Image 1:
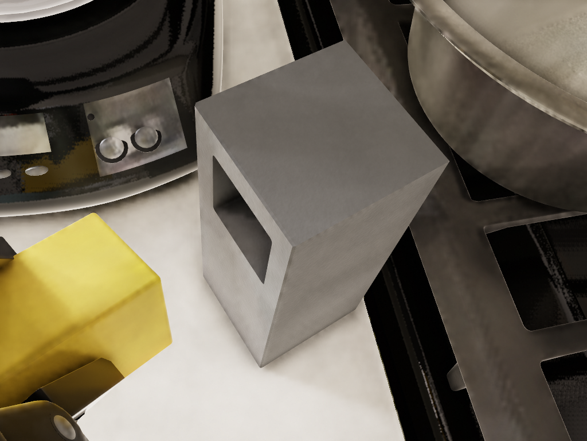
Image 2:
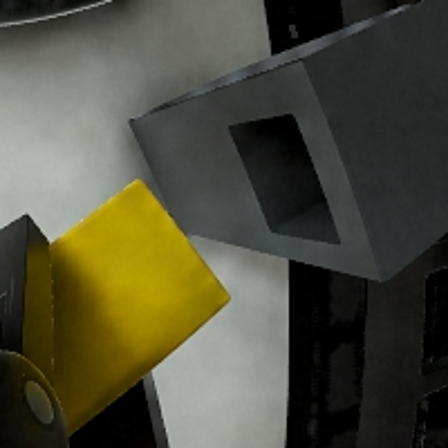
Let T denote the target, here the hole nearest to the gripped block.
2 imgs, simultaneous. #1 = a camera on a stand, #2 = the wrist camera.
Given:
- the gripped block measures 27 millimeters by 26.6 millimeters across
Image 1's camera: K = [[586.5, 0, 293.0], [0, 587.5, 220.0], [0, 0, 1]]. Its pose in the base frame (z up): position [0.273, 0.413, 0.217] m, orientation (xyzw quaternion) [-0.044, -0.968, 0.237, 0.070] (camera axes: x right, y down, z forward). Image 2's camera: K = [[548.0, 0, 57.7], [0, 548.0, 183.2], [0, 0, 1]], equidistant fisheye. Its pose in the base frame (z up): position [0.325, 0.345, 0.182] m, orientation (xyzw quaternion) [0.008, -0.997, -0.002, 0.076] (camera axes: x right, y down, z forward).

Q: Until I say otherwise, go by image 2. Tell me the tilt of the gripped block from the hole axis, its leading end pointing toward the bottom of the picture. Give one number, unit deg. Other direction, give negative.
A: -11

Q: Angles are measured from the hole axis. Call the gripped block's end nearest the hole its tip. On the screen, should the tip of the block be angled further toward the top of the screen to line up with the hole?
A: No

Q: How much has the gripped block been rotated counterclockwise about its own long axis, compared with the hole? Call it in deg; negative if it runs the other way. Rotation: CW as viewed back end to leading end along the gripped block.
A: 14

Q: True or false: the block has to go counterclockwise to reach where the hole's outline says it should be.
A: False.

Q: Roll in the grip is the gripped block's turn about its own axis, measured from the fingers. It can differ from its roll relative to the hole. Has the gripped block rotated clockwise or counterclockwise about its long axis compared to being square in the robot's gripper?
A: counterclockwise

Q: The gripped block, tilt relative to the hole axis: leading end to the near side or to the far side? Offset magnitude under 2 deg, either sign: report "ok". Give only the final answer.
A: far side

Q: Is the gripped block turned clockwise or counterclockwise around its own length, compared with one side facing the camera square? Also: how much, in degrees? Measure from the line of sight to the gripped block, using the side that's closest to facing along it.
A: clockwise, 5 deg
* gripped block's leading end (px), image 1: (135, 278)
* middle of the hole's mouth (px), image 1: (239, 222)
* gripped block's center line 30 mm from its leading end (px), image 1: (16, 354)
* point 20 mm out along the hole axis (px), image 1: (169, 259)
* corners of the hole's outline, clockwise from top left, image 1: (212, 153), (272, 241), (263, 285), (213, 208)
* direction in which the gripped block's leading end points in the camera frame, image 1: [0.71, -0.49, 0.50]
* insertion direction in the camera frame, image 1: [0.83, -0.44, 0.34]
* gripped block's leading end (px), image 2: (164, 248)
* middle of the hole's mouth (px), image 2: (281, 180)
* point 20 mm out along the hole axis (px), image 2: (203, 224)
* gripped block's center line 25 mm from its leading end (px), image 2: (61, 330)
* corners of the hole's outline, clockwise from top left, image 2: (226, 126), (293, 113), (342, 245), (270, 232)
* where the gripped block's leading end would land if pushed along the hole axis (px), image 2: (282, 182)
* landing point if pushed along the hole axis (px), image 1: (240, 224)

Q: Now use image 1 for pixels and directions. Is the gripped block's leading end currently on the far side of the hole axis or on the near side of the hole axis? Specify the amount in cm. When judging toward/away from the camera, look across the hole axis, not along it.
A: 0.0 cm

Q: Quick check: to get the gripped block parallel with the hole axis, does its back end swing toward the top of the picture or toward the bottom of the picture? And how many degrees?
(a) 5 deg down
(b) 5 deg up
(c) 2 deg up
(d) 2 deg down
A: b

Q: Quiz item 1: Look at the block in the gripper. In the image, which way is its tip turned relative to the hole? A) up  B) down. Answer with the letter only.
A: A
